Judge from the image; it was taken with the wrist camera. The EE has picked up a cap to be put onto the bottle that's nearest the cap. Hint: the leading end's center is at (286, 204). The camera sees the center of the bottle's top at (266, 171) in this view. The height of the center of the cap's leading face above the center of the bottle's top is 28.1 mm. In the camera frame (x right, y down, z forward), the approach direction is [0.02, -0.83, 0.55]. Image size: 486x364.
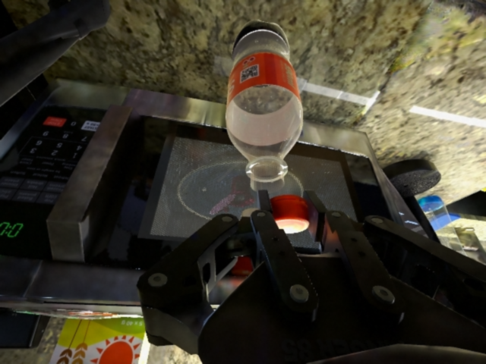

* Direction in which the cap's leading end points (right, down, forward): [0.03, -0.84, 0.54]
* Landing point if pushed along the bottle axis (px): (282, 173)
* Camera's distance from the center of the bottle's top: 17.3 cm
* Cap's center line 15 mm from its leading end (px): (287, 224)

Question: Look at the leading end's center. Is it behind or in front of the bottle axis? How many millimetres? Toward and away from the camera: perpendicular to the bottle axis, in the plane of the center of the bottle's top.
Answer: Behind, 5 mm

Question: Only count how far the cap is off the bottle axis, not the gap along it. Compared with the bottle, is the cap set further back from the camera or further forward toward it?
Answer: Further back
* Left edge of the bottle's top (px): (245, 172)
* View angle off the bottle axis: 54°
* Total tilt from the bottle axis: 1°
